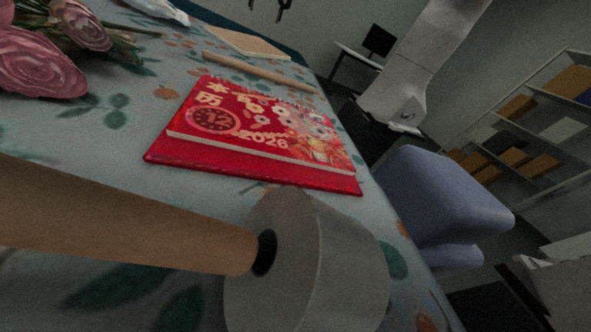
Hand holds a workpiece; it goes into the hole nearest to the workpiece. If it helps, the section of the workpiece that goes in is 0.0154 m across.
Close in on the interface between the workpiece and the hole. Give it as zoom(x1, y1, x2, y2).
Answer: zoom(70, 82, 320, 332)
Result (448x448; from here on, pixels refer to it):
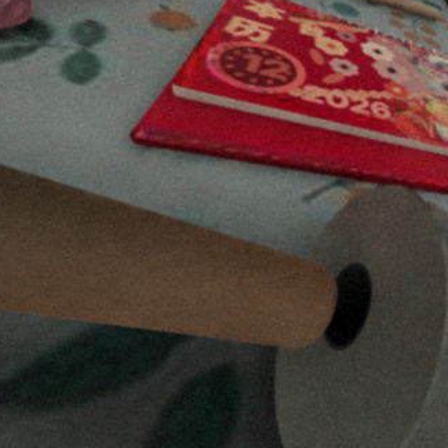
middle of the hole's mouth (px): (346, 303)
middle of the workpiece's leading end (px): (325, 307)
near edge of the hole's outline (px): (367, 308)
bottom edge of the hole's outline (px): (334, 345)
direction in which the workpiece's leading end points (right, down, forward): [0.70, 0.46, 0.54]
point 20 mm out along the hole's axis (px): (264, 283)
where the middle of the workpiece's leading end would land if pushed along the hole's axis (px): (353, 313)

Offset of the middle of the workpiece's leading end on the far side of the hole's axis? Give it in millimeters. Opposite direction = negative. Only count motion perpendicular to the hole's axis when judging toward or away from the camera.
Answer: -3.9

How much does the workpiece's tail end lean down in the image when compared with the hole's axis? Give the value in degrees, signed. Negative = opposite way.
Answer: 0
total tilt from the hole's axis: 1°
